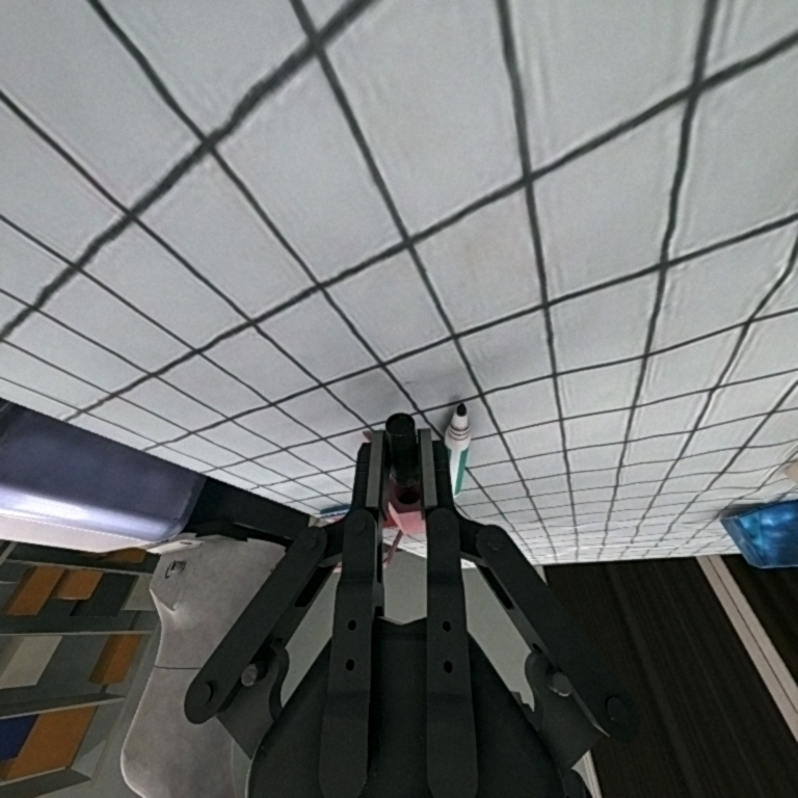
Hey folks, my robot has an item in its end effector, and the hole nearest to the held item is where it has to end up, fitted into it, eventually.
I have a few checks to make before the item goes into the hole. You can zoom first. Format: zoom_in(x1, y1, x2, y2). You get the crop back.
zoom_in(330, 360, 470, 500)
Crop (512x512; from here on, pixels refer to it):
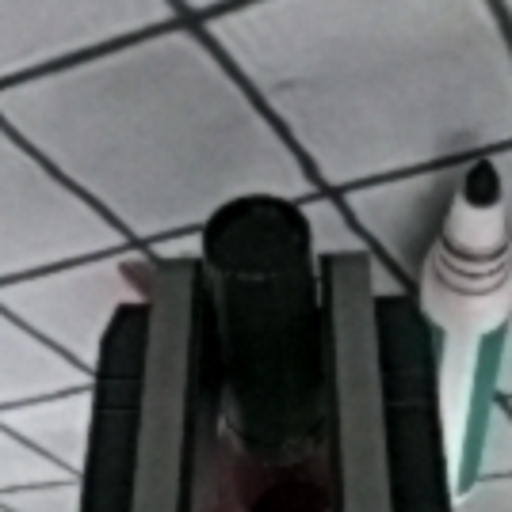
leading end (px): (278, 418)
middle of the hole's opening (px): (286, 475)
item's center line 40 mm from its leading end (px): (258, 251)
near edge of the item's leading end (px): (287, 466)
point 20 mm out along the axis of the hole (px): (277, 426)
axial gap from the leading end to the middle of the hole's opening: 16.5 mm
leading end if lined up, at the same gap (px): (278, 435)
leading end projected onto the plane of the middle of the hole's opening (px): (285, 459)

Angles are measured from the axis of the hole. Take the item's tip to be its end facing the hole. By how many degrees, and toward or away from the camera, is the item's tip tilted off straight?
7 degrees, toward the camera.

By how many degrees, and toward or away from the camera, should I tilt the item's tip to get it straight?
7 degrees, away from the camera.

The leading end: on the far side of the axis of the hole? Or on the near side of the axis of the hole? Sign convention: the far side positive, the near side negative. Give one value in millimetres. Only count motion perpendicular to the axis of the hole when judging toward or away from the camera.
2.7
